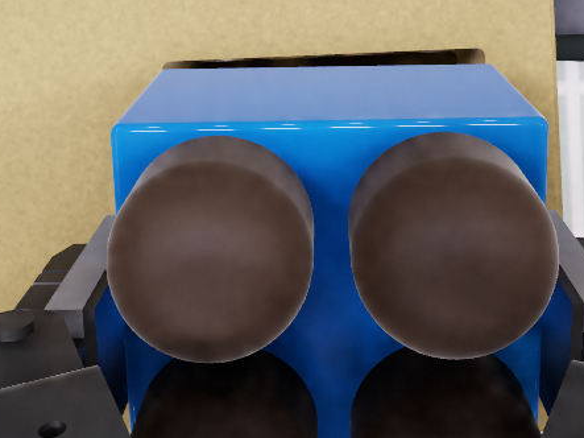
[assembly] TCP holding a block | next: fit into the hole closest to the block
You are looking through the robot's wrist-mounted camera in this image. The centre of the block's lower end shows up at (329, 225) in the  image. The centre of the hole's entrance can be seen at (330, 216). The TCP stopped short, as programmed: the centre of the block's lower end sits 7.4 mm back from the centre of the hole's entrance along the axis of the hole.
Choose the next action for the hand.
Tilt the block's tail end 12° up in the image, pivoting on its leading end. Then slide it straight in.
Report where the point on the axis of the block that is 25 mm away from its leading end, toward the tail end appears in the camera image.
(331, 285)
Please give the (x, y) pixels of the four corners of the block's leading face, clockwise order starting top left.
(157, 68), (496, 63), (488, 371), (174, 376)
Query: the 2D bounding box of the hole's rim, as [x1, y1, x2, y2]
[161, 47, 499, 385]
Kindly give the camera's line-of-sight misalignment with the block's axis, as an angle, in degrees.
22
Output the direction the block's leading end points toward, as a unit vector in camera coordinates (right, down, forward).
[0.00, -0.20, 0.98]
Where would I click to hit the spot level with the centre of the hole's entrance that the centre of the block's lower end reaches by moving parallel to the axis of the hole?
(328, 219)
